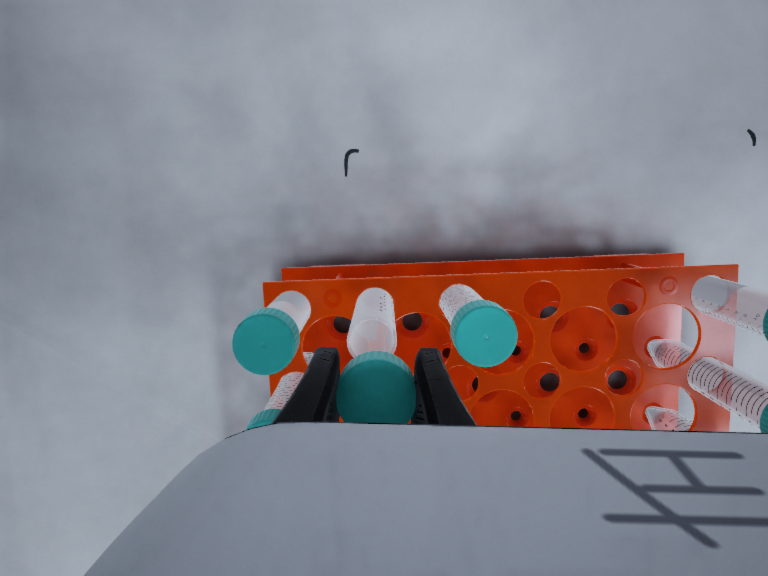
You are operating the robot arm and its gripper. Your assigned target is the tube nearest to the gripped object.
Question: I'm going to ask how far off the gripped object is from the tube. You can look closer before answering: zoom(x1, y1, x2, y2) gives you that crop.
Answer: zoom(280, 320, 440, 480)
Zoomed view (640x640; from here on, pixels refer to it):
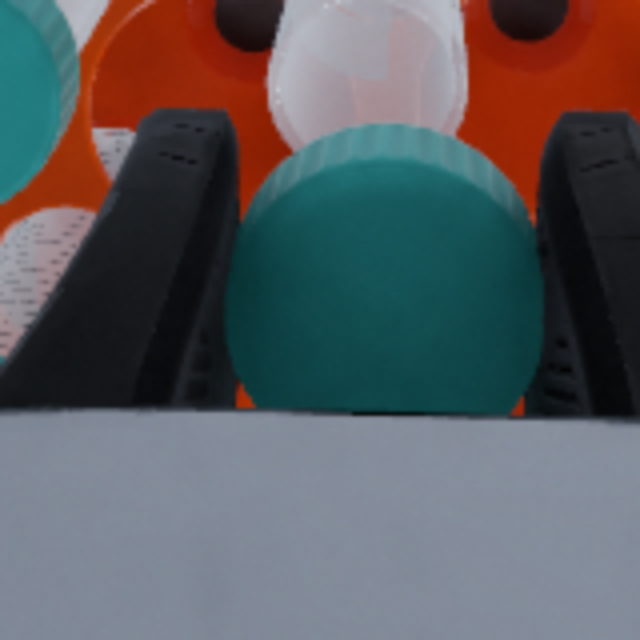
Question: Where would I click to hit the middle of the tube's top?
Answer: (367, 85)
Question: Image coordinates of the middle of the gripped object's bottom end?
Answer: (387, 274)
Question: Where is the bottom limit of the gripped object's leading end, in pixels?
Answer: (387, 426)
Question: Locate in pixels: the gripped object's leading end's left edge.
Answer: (230, 274)
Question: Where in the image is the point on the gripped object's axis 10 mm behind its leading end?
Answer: (385, 316)
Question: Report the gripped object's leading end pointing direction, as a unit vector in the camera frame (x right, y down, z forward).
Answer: [0.00, -0.10, 1.00]
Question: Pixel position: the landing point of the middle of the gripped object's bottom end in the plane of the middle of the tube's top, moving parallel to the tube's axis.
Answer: (391, 143)
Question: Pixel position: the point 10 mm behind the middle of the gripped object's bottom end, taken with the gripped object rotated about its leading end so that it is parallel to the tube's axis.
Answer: (385, 325)
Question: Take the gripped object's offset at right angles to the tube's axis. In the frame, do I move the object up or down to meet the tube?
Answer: up
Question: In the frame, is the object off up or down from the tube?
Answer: down
